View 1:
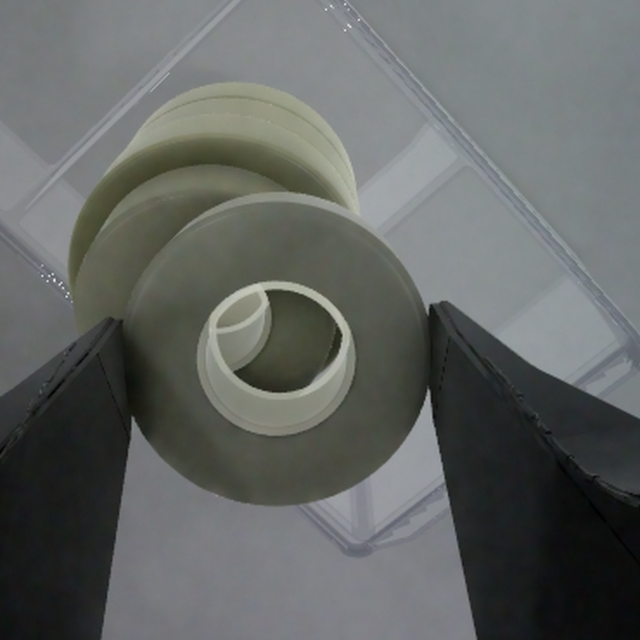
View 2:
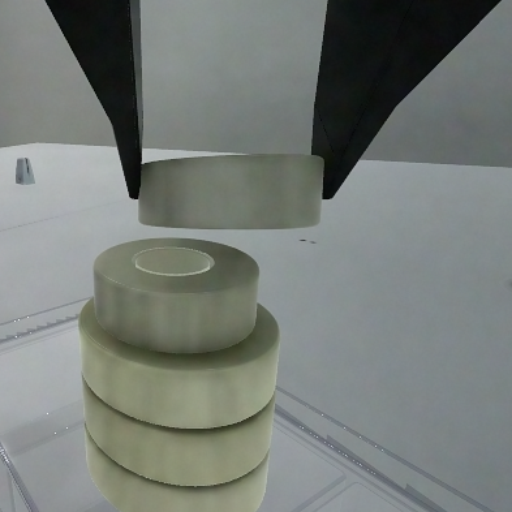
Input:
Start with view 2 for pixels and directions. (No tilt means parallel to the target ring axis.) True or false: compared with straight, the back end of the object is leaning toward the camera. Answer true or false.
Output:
false
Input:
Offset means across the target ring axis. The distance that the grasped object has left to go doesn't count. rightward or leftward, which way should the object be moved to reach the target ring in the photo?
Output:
leftward
